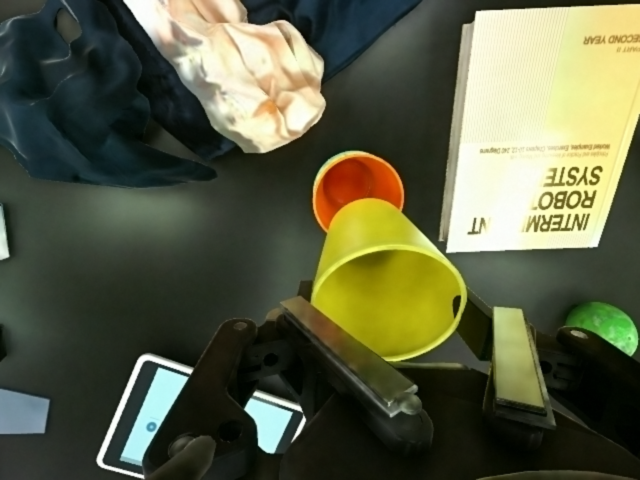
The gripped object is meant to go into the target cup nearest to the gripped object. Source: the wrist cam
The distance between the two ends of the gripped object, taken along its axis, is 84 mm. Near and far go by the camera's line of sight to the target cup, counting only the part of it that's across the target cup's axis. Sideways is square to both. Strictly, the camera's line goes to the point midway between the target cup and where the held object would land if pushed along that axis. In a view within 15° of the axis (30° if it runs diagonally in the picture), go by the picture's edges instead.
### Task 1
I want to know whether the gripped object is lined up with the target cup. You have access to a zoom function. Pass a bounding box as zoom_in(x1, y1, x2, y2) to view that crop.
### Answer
zoom_in(240, 150, 490, 400)
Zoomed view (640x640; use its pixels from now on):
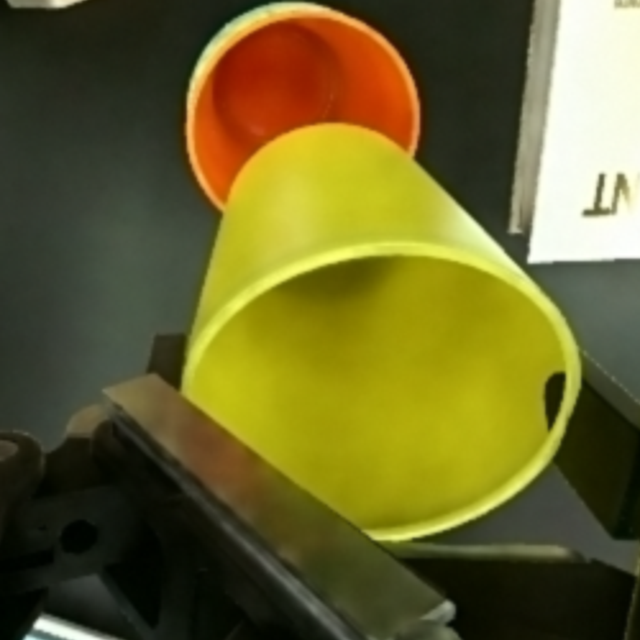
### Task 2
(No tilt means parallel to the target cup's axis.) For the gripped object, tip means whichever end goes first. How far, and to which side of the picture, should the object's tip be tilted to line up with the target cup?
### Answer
7° to the left
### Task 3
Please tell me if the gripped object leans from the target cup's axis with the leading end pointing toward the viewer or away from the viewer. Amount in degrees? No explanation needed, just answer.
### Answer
8° toward
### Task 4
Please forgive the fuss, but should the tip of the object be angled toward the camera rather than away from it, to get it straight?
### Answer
No
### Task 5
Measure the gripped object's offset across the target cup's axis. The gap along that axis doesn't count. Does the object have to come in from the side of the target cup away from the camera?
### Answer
Yes
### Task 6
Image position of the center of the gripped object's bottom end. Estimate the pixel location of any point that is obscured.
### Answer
(323, 208)
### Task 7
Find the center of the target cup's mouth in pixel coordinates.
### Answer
(303, 131)
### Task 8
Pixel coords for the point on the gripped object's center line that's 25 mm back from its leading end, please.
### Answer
(334, 254)
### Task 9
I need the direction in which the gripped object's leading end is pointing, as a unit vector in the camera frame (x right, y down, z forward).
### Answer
[0.02, -0.50, 0.86]
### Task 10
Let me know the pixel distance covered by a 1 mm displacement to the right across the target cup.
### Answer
3.1
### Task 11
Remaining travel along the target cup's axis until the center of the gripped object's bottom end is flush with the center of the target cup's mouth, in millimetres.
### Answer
Hard to tell from this far: probably 18 to 45 mm. A closer look would help.
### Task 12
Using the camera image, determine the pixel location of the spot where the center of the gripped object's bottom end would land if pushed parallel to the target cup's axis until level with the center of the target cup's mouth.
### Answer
(304, 172)
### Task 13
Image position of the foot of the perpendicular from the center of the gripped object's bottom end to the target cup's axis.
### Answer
(321, 161)
